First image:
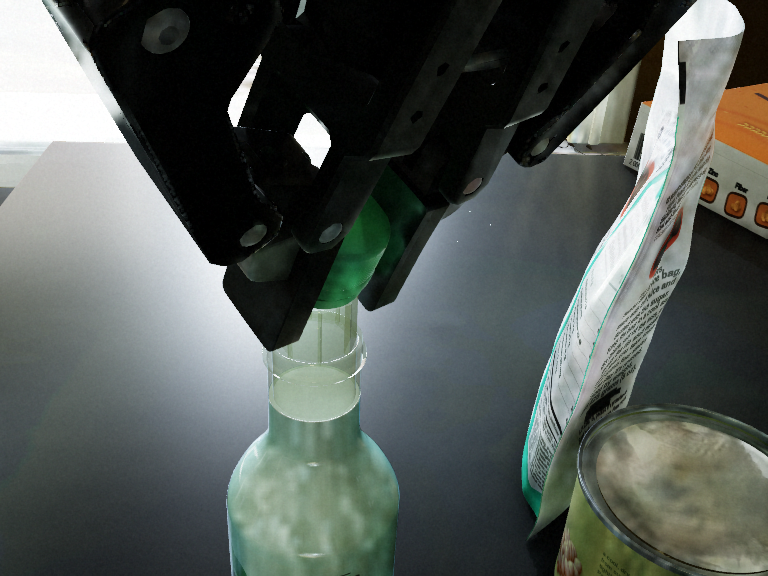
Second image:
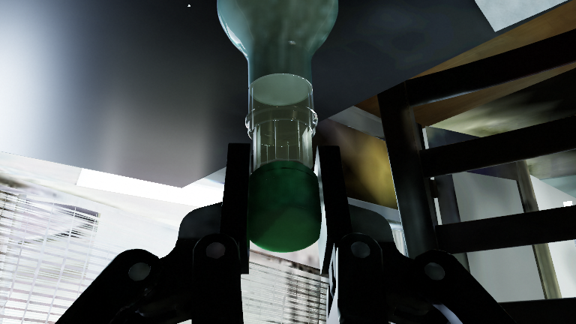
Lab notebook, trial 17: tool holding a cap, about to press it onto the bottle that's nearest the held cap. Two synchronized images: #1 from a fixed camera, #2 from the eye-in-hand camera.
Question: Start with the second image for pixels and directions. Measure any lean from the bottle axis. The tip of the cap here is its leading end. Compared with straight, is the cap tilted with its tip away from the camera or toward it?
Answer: It's tilted with its tip away from the camera.

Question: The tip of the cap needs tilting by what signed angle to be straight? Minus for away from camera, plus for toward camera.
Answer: +26.2°

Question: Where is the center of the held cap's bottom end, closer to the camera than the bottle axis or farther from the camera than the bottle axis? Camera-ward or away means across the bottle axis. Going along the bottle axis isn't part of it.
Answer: farther

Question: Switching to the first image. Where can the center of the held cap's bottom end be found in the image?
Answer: [313, 265]

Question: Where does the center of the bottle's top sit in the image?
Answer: [314, 290]

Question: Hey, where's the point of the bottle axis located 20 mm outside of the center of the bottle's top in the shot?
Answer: [315, 214]

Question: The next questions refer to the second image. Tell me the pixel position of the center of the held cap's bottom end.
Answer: [283, 187]

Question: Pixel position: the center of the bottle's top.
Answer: [282, 169]

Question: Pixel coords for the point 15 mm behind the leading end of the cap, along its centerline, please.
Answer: [284, 221]

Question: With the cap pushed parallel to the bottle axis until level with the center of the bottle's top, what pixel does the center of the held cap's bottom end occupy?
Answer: [282, 169]

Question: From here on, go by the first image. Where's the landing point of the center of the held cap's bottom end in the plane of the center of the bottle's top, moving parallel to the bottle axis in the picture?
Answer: [313, 288]

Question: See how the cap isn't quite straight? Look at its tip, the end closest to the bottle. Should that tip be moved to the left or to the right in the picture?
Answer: Right

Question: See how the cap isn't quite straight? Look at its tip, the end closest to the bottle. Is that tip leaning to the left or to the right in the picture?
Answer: Left
